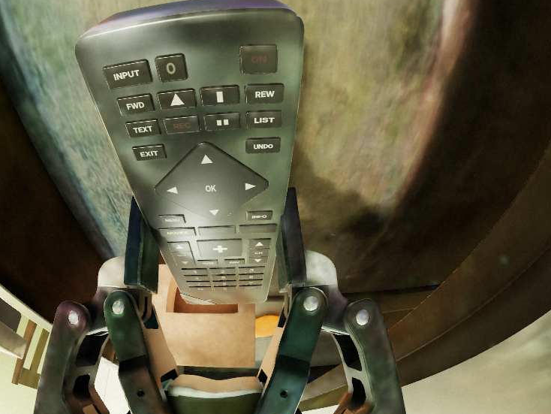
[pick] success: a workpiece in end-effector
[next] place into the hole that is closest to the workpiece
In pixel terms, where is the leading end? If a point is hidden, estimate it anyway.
(226, 285)

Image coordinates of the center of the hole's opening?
(202, 294)

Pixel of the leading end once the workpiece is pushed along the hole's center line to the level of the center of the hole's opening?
(227, 291)

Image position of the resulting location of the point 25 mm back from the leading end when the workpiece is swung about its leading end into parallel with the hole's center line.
(224, 278)

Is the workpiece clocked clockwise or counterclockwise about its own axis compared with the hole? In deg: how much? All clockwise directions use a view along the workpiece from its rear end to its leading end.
1 deg counterclockwise

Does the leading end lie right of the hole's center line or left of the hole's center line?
Right

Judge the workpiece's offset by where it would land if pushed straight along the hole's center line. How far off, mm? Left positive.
-18 mm

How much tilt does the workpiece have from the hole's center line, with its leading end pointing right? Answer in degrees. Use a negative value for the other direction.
1

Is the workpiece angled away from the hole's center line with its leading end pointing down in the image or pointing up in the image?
Down

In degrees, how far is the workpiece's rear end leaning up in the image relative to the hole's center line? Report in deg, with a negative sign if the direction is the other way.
13

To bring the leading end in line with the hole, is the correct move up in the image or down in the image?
Down

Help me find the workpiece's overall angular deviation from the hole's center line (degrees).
13
